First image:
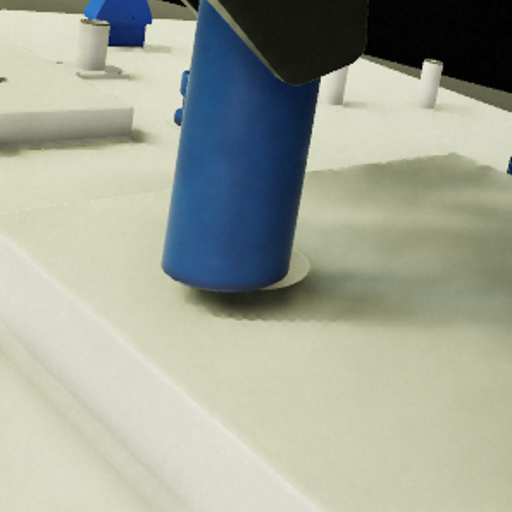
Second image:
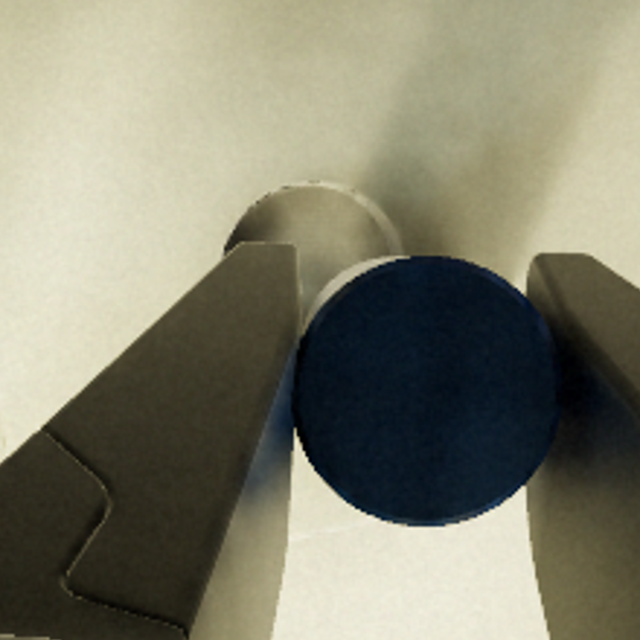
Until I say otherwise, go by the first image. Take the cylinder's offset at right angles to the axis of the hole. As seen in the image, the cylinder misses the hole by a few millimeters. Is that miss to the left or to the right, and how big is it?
To the left, 3.0 mm
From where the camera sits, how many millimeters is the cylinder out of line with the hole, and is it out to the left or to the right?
3.0 mm, to the left
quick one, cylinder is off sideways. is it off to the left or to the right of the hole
to the left
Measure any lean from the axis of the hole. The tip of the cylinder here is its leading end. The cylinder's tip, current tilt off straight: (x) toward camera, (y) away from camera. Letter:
x
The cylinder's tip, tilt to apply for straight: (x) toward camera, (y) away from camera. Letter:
y
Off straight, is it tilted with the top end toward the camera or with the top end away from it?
Top away
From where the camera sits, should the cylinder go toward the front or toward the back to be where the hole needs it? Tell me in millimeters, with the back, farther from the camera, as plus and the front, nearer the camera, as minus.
+8.8 mm
